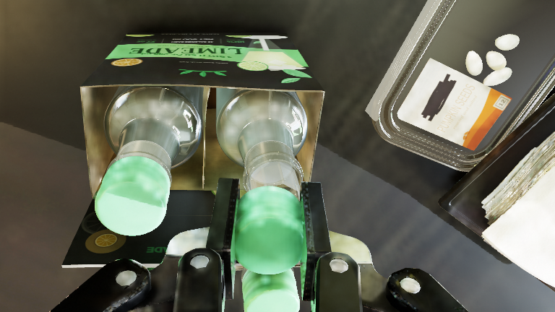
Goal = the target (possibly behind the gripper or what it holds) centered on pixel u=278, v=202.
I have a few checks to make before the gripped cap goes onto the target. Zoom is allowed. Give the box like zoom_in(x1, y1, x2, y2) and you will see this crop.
zoom_in(160, 150, 300, 290)
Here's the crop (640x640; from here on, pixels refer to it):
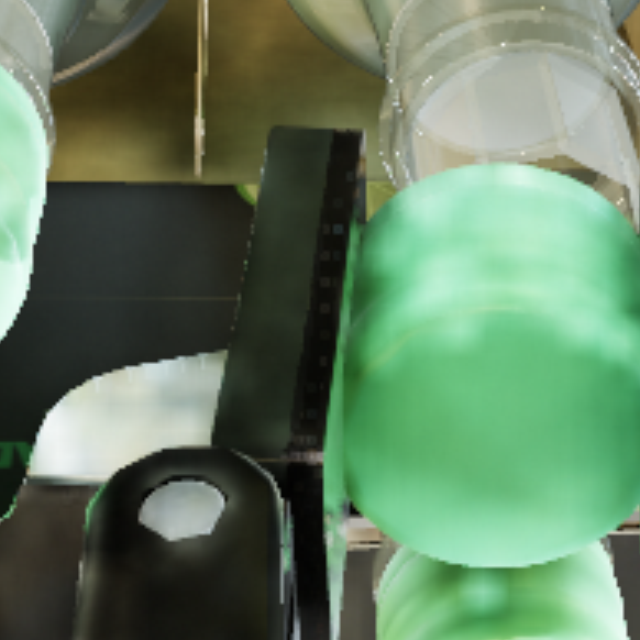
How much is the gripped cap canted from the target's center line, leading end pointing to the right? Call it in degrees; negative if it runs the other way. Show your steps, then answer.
Leading end at [497, 293]
10 mm back along its center line: [497, 371]
If it were straight, that would be at [511, 372]
The difference has a component of 13.0 px to the left
At about 13.14 px/mm, that's 13.0 / 13.14 = 1.0 mm
Its tail end leans asin(1.0 / 10) = 6° that way, so its leading end points to the right
So: 6
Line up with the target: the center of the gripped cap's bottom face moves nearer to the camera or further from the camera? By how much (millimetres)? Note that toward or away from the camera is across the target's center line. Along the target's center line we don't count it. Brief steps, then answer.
Leading end at [497, 293], target at [541, 240]
Gap along the axis ≈ 8.8 mm
Pushed straight on, it lands at [486, 230]
Its miss has a component of 20.5 px nearer to the camera
Scale that way ≈ 9.61 px/mm
Offset = 20.5 / 9.61 = 2.1 mm
So: Further, 2.1 mm
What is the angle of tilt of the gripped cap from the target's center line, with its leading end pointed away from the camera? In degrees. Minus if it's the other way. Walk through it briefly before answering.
Leading end at [497, 293]
10 mm back along its center line: [497, 371]
If it were straight, that would be at [511, 372]
The difference has a component of 3.6 px nearer to the camera
At about 10.26 px/mm, that's 3.6 / 10.26 = 0.4 mm
Its tail end leans asin(0.4 / 10) = 2° that way, so its leading end points further from the camera
So: 2
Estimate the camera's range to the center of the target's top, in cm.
16.7 cm
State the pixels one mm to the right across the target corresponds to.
11.7
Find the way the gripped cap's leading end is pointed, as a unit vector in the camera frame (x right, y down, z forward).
[-0.02, -0.47, 0.88]
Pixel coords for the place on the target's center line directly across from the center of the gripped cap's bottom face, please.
[555, 303]
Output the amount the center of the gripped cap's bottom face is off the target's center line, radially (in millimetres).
4.9 mm
